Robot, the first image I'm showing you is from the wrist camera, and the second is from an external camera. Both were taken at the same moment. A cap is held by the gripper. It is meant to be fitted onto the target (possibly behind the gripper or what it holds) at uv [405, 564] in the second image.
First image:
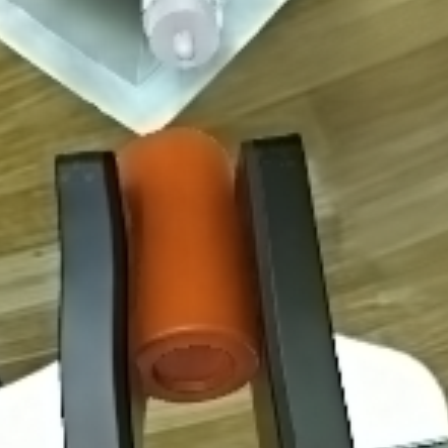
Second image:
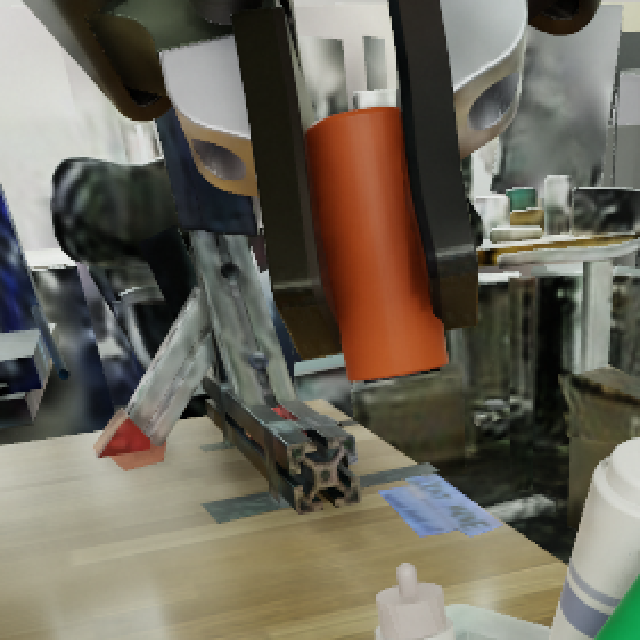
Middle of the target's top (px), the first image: (185, 55)
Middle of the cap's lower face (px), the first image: (172, 171)
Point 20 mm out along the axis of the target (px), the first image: (182, 116)
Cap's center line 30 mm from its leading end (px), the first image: (191, 349)
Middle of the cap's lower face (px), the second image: (398, 372)
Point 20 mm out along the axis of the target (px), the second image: (396, 448)
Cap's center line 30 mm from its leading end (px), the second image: (361, 145)
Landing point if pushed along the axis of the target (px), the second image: (412, 559)
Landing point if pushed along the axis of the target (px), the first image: (178, 66)
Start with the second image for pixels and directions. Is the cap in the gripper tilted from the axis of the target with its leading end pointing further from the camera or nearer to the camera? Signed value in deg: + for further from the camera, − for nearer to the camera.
-7
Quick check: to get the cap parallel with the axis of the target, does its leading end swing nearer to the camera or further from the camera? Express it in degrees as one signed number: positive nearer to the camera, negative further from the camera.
-7
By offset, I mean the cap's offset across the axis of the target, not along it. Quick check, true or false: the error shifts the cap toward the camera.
False
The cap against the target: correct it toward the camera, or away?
toward the camera
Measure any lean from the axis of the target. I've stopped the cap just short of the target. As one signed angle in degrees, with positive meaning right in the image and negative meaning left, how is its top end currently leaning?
-5°
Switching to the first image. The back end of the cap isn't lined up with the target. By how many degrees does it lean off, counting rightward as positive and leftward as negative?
+6°
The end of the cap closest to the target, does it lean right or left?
It leans left.
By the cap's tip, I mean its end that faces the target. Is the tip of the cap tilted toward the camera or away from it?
toward
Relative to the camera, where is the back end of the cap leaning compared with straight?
Away from the camera
